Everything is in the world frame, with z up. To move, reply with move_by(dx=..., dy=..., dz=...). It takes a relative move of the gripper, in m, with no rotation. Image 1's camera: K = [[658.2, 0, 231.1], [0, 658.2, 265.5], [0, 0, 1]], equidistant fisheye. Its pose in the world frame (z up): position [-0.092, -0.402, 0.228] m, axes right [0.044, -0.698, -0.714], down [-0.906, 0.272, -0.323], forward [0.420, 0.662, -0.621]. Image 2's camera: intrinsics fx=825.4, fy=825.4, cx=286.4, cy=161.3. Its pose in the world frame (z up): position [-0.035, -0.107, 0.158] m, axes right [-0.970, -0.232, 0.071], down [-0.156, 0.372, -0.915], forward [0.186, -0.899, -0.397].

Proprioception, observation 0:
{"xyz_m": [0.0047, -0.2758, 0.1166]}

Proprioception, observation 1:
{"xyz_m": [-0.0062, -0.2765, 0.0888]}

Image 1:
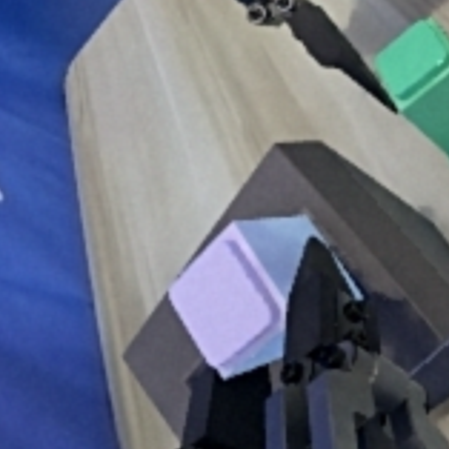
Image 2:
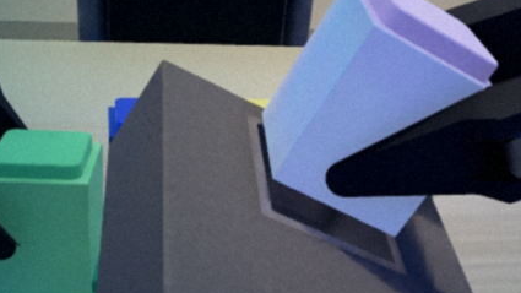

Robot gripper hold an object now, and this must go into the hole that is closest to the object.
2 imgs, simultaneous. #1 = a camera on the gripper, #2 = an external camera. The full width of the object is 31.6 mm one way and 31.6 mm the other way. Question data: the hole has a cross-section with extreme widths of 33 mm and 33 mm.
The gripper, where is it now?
[-0.0062, -0.2765, 0.0888]

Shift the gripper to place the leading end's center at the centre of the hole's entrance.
move_by(dx=-0.0002, dy=0.0008, dz=-0.0043)
